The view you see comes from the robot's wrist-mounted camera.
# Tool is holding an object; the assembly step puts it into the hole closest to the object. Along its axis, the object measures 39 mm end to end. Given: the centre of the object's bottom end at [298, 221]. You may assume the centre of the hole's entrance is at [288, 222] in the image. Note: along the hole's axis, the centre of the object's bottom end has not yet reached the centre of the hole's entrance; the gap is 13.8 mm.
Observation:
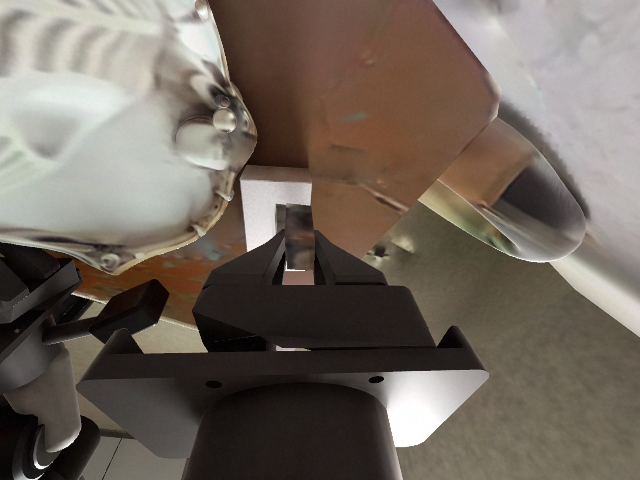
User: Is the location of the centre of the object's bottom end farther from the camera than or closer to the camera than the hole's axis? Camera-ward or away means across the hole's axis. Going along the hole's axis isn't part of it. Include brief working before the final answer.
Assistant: Leading end at [298, 221], hole at [288, 222]
Gap along the axis ≈ 13.8 mm
Pushed straight in, it lands at [297, 212]
Its miss has a component of 9.8 px closer to the camera
Scale that way ≈ 1.12 px/mm
Offset = 9.8 / 1.12 = 8.8 mm
So: closer

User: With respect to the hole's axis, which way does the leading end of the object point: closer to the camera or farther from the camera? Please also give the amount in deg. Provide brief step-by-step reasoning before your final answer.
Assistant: If it were straight, the object would be seen about 30° from end-on
It's seen about 28° from end-on
Its back end leans 30 - 28 = 2° closer to the camera, so its leading end points farther from the camera
So: farther, 2°

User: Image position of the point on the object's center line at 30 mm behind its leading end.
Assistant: [300, 243]

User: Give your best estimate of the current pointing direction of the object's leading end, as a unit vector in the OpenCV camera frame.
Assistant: [-0.11, -0.53, 0.84]

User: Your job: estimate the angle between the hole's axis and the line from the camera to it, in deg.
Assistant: 30°

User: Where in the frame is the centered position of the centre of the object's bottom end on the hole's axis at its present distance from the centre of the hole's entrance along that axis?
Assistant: [288, 231]

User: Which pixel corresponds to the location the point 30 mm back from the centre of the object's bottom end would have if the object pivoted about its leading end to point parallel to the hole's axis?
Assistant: [300, 244]

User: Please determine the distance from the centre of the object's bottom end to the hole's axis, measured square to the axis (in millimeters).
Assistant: 11.7 mm
